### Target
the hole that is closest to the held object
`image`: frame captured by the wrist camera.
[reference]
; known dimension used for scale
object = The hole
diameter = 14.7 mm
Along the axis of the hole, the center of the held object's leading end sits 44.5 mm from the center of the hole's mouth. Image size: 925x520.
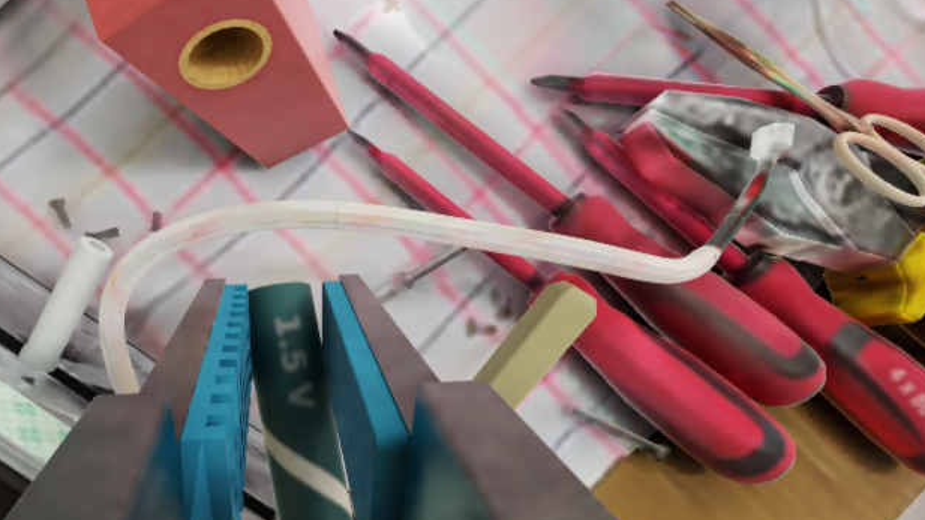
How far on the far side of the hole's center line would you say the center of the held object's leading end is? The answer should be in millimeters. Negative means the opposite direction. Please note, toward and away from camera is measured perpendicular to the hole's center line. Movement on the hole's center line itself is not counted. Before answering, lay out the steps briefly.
Leading end at (274, 289), hole at (226, 57)
Gap along the axis ≈ 44.5 mm
Pushed straight in, it lands at (198, 59)
Its miss has a component of 7.3 px closer to the camera
Scale that way ≈ 3.61 px/mm
Offset = 7.3 / 3.61 = 2.0 mm
Final answer: -2.0
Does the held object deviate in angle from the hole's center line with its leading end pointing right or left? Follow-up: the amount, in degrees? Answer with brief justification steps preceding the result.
Leading end at (274, 289)
30 mm back along its center line: (303, 450)
If it were straight, that would be at (325, 444)
The difference has a component of 22.6 px left
At about 5.43 px/mm, that's 22.6 / 5.43 = 4.2 mm
Its rear end leans asin(4.2 / 30) = 8° that way, so its leading end points right
Final answer: 8° right
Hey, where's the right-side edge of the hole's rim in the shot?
(263, 44)
